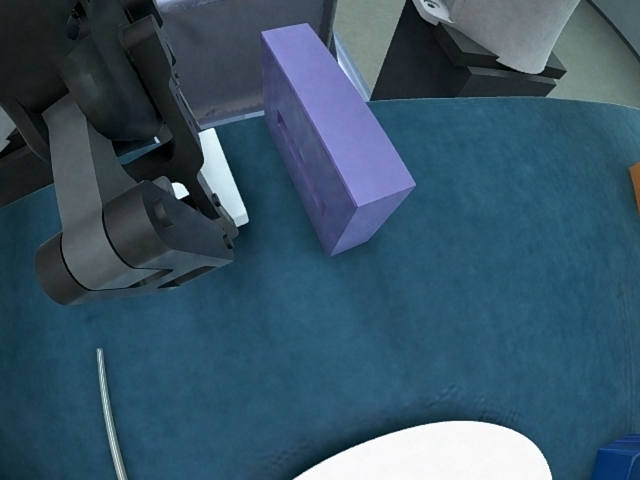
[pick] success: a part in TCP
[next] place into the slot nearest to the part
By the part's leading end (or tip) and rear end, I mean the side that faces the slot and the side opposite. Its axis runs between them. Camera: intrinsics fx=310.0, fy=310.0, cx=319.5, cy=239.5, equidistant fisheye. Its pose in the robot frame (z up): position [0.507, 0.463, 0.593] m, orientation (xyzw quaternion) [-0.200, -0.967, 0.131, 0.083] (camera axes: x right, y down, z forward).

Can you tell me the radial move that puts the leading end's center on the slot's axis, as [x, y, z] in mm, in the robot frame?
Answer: [0.0, 16.4, 17.1]

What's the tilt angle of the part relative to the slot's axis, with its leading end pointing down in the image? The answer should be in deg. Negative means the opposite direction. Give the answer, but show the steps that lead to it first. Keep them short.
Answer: Leading end at (230, 172)
30 mm back along its center line: (176, 193)
If it were straight, that would be at (176, 192)
The difference has a component of 0.3 px down in the image
At about 1.92 px/mm, that's 0.3 / 1.92 = 0.2 mm
Its rear end leans asin(0.2 / 30) = 0° that way
Answer: 0

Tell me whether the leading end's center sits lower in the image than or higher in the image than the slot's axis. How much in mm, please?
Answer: higher, 5.7 mm

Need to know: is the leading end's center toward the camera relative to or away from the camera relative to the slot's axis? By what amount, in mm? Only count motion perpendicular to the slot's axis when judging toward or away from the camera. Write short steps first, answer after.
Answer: Leading end at (230, 172), slot at (299, 160)
Gap along the axis ≈ 31.2 mm
Pushed straight in, it lands at (285, 152)
Its miss has a component of 10.3 px away from the camera
Scale that way ≈ 0.44 px/mm
Offset = 10.3 / 0.44 = 23.4 mm
Answer: away, 23.4 mm

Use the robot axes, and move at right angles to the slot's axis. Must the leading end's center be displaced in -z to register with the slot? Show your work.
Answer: Move down in the image ≈ 5.7 mm, along [0.00, 0.87, -0.50]
Move away from the camera ≈ -23.0 mm, along [0.00, -0.50, -0.87]
z: 5.7 × -0.5 + -23.0 × -0.87 = 17.2 mm
Answer: no

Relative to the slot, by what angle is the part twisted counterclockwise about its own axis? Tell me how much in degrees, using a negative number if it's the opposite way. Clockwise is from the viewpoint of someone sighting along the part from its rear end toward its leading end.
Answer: 1

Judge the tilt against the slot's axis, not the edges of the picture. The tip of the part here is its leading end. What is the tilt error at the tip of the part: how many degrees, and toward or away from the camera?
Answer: 2° away from the camera

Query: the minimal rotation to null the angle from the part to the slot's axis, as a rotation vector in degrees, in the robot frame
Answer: [0, 1, -1]

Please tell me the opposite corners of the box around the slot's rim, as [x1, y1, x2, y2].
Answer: [277, 108, 326, 218]

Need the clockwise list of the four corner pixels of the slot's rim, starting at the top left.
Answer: (277, 108), (326, 207), (322, 218), (277, 123)

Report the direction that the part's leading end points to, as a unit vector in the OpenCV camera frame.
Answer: [0.90, -0.37, 0.24]

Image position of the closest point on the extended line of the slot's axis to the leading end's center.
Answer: (235, 182)
